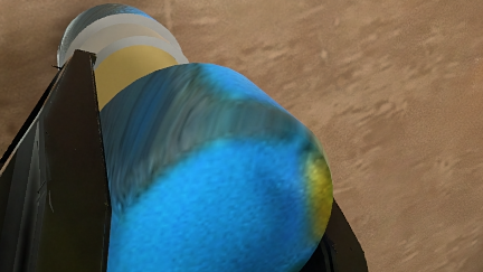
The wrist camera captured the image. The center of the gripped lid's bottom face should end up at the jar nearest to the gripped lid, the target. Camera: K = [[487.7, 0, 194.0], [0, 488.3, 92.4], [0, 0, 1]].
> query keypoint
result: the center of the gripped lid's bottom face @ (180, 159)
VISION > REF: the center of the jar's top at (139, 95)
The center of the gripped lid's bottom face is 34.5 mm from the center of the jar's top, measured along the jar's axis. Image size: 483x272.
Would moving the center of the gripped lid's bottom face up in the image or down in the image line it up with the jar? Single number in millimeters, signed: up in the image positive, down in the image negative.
0
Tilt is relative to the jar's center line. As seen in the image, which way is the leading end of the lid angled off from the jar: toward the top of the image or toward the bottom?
top
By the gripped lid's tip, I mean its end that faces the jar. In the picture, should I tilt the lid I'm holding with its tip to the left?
No
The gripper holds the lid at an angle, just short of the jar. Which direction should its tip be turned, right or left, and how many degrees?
Right, 4.0 degrees
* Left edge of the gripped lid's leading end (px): (74, 178)
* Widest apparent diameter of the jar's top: 122 px
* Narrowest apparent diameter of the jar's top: 112 px
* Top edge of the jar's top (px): (137, 35)
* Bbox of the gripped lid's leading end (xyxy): [74, 60, 272, 243]
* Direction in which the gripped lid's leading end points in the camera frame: [-0.37, -0.40, 0.84]
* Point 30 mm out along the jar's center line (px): (175, 148)
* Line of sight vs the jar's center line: 21.1 degrees
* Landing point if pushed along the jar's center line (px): (137, 94)
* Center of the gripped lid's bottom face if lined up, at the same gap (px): (183, 159)
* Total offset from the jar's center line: 1 mm
